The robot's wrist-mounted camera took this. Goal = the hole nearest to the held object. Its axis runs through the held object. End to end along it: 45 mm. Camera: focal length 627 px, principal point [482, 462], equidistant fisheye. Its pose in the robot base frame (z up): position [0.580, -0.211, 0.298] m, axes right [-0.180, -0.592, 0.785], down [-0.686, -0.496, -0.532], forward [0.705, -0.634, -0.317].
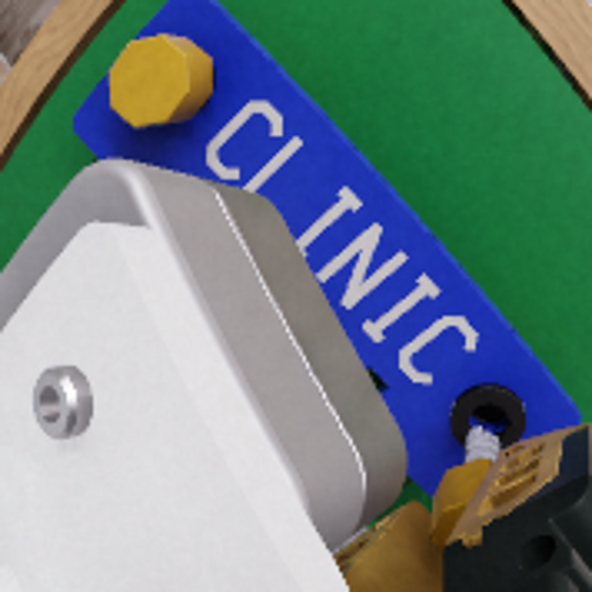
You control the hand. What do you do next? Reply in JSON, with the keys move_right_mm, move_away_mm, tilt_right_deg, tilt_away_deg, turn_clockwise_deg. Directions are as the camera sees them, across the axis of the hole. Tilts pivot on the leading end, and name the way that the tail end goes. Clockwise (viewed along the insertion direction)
{"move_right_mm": 2.0, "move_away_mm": -0.2, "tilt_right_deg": 0, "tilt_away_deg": -3, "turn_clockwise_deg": 0}
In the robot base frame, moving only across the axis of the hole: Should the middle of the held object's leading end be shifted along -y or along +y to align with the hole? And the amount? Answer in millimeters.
-y, 1.0 mm
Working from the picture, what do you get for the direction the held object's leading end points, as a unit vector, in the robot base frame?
[0.97, -0.23, 0.04]
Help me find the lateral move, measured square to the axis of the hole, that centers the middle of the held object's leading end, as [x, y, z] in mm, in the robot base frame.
[-0.3, -1.0, 1.8]
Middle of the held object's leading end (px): [482, 439]
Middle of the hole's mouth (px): [488, 422]
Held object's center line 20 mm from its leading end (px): [482, 478]
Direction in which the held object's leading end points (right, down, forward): [-0.01, -0.57, 0.82]
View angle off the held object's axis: 32.6°
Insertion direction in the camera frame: [-0.01, -0.52, 0.85]
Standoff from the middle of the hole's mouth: 9.8 mm
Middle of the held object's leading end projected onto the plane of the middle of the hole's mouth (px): [481, 423]
